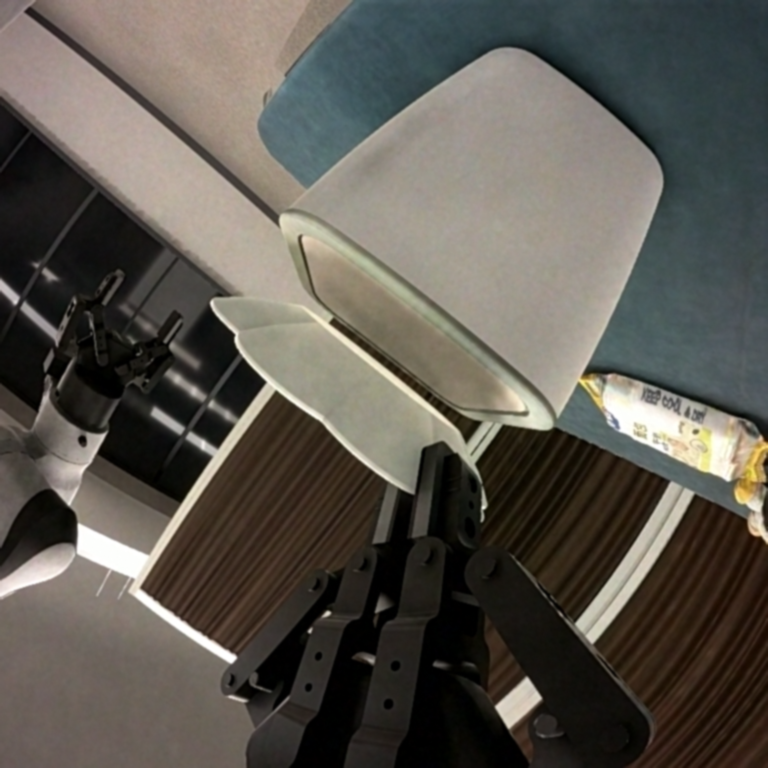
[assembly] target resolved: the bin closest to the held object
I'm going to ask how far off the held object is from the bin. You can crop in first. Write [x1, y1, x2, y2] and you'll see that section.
[190, 120, 640, 570]
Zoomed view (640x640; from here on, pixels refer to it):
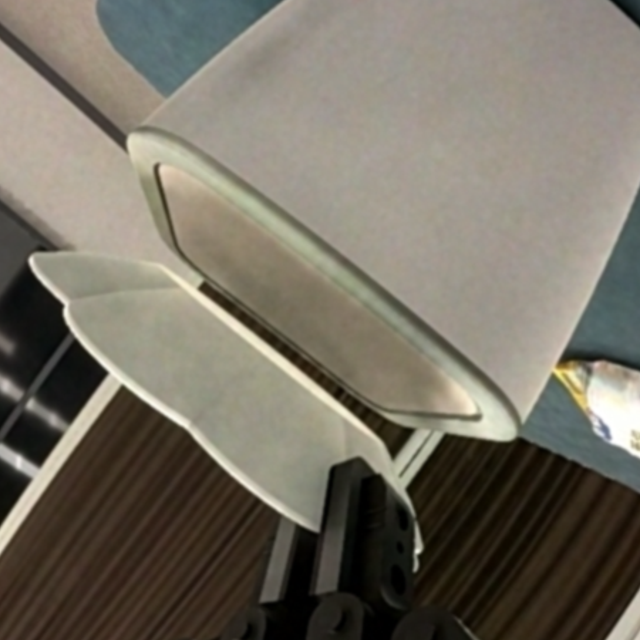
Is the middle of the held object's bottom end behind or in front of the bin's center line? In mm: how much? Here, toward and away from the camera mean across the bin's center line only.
Can't tell exactly from this view: somewhere between 2.0 mm in front and 9.0 mm behind. I'd look again from closer, or from another side.
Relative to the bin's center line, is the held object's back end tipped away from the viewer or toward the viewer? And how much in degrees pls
9° away
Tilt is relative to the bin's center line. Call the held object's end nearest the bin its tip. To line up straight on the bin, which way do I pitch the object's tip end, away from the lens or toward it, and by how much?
Away from the lens, 9°
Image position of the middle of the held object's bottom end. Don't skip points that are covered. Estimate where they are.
[271, 352]
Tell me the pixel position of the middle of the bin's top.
[297, 315]
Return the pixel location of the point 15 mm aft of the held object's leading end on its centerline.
[244, 385]
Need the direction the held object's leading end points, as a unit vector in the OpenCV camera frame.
[0.63, -0.78, -0.06]
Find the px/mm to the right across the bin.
2.9
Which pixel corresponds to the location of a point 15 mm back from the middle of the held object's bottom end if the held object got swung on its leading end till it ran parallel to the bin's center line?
[245, 385]
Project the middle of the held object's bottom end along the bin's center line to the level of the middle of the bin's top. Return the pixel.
[296, 319]
